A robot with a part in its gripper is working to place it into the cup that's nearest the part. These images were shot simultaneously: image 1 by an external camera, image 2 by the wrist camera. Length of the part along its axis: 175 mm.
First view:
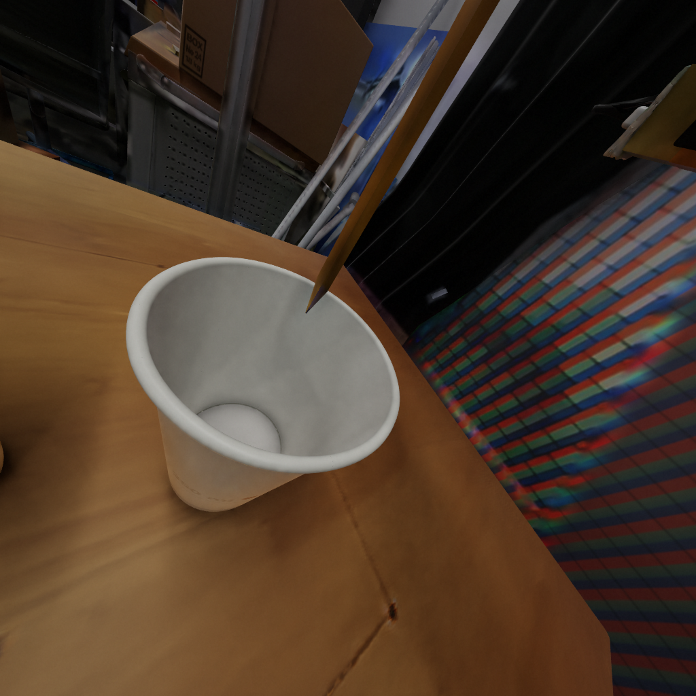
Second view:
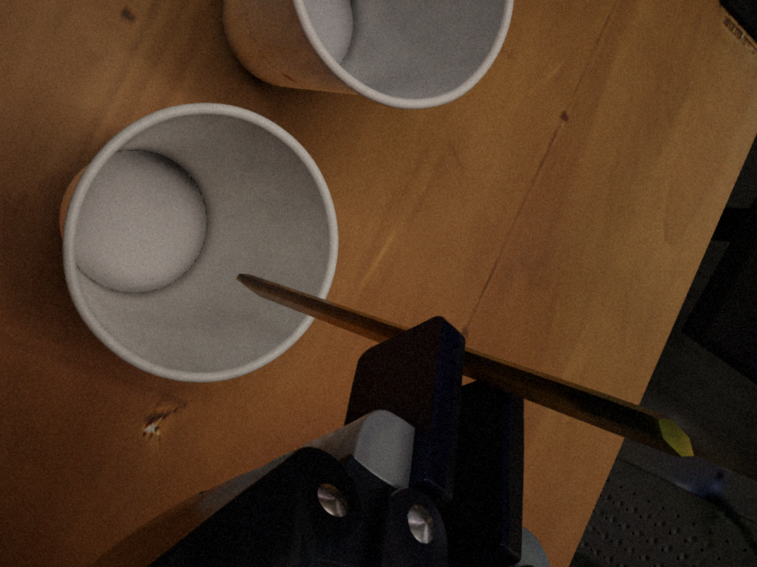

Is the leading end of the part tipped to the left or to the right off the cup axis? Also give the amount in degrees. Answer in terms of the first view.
1° right
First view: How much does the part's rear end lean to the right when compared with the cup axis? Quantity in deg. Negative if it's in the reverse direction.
-1
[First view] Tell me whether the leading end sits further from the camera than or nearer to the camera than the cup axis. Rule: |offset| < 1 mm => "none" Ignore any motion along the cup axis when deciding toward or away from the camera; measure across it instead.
Further
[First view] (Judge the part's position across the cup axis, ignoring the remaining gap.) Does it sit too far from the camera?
Yes.
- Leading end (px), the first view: x=305, y=312
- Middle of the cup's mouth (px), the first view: x=301, y=335
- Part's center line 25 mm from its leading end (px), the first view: x=336, y=258
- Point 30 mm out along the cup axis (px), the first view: x=345, y=264
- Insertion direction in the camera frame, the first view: [-0.53, 0.64, 0.56]
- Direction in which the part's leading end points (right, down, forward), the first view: [-0.52, 0.65, 0.56]
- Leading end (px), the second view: x=236, y=279
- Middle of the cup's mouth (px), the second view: x=213, y=247
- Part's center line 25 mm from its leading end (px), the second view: x=266, y=289
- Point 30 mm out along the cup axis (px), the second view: x=246, y=257
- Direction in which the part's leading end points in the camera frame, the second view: [-0.50, -0.13, 0.86]
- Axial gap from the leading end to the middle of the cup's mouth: 1.2 mm
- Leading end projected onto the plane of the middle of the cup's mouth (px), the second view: x=235, y=278
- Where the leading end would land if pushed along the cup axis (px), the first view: x=304, y=315
